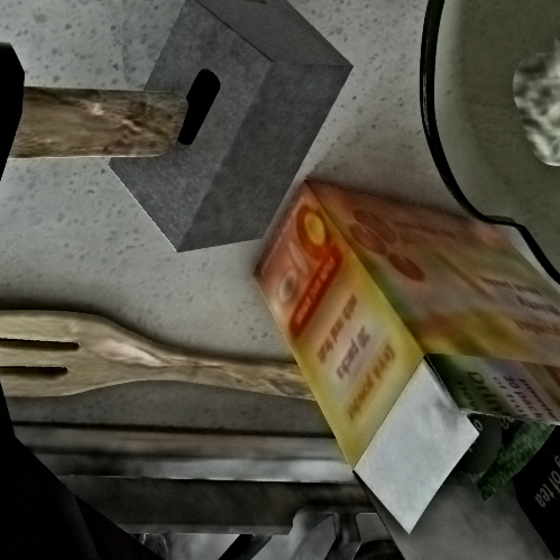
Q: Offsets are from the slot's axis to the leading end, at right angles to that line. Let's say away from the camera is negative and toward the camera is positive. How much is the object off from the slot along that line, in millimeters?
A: -6 mm
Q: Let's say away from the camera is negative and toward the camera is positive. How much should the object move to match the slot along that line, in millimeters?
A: +6 mm
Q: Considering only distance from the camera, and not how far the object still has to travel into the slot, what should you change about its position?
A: Move it closer to the camera
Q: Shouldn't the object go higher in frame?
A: Yes
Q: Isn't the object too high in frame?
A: No
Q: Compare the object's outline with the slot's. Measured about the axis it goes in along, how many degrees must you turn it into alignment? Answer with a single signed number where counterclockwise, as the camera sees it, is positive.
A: -7 degrees
